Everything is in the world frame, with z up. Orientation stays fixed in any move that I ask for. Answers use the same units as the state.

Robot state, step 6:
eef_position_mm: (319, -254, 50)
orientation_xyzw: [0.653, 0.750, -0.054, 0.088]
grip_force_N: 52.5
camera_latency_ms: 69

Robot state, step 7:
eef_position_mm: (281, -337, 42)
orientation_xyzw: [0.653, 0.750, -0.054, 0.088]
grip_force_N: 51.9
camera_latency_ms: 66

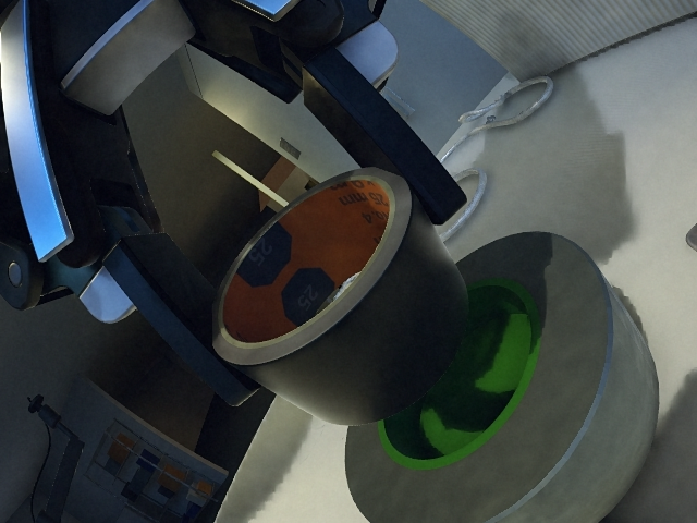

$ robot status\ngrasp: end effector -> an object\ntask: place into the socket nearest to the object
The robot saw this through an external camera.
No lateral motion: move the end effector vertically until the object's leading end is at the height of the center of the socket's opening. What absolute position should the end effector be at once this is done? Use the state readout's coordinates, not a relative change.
(281, -337, 16)
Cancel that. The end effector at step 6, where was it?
(319, -254, 50)
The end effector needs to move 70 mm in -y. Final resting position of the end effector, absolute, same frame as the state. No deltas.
(281, -407, 42)
